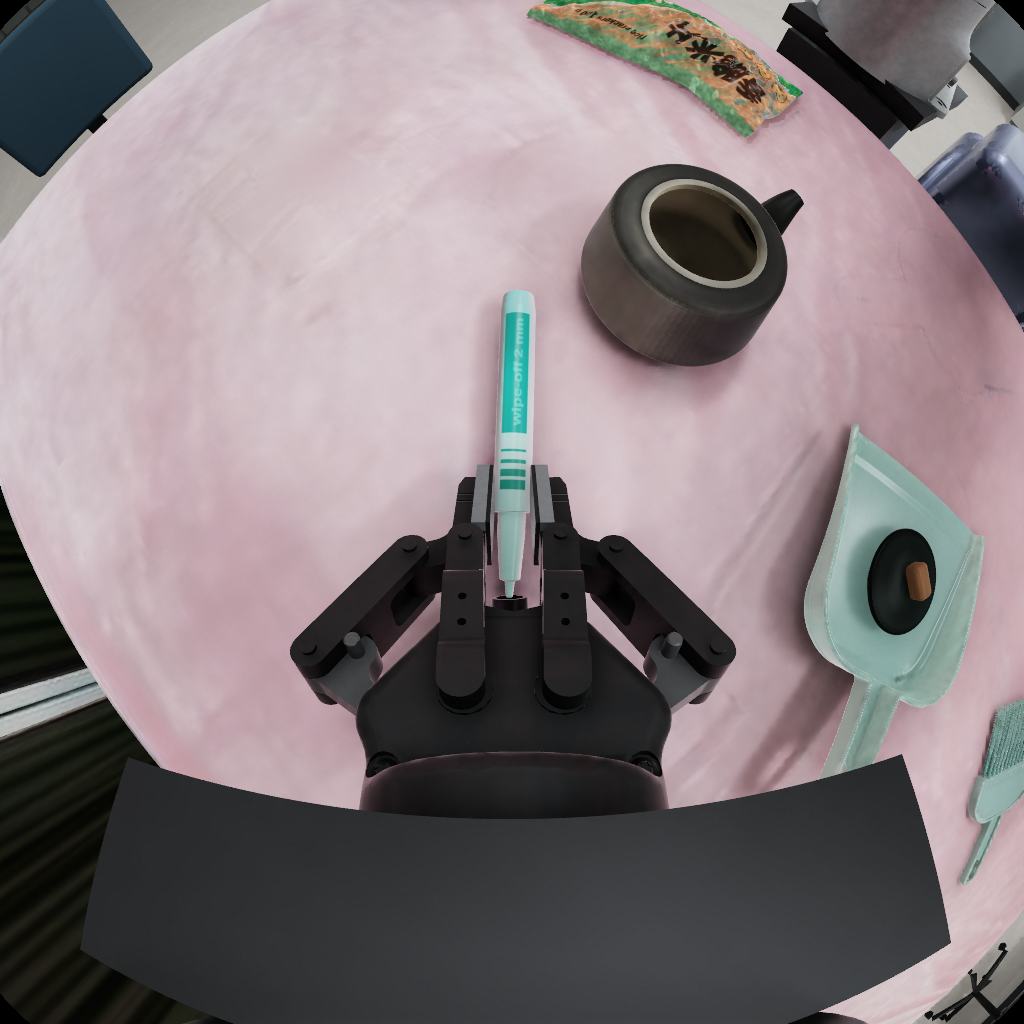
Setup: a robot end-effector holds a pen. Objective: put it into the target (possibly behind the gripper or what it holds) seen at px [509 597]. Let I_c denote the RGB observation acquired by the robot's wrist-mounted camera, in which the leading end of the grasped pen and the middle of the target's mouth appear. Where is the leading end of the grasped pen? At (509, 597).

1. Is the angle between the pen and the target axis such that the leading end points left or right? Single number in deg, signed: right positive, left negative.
-4
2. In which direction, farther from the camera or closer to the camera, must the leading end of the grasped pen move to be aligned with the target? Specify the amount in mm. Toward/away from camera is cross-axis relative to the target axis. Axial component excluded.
Unclear from this view: probably between 5.0 mm closer and 9.0 mm farther. A closer look or another angle would help.
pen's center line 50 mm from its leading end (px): (512, 481)
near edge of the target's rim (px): (509, 599)
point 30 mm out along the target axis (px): (507, 530)
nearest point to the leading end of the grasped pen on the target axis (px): (509, 595)
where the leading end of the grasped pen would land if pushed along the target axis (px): (509, 599)
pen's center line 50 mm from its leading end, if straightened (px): (504, 481)
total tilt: 4°
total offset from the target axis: 7.0 mm
